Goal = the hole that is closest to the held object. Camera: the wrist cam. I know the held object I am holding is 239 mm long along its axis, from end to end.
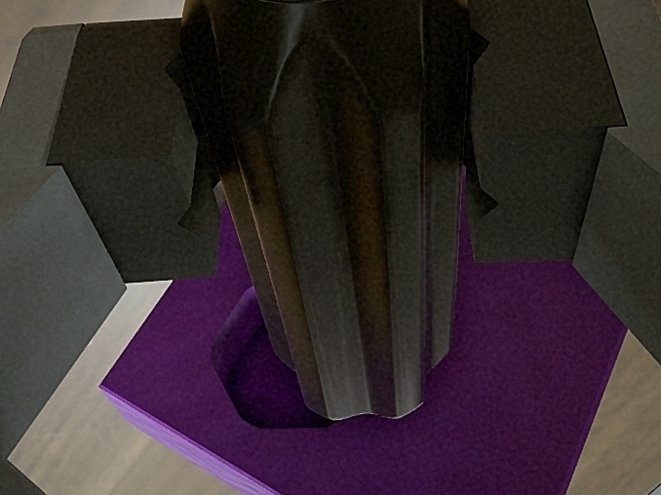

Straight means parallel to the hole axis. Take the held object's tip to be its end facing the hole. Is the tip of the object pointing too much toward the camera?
Yes
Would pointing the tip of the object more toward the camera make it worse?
Yes
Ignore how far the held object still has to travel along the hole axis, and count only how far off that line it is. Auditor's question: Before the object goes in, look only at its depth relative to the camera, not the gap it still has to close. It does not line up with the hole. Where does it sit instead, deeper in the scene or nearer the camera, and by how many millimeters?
Nearer the camera, 4.7 mm
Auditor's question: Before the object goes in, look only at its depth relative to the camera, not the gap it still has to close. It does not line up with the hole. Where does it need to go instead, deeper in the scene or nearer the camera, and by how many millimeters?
Deeper in the scene, 4.7 mm
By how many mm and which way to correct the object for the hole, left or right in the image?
9.3 mm left
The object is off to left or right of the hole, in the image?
Right
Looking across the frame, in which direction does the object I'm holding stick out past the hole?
To the right.
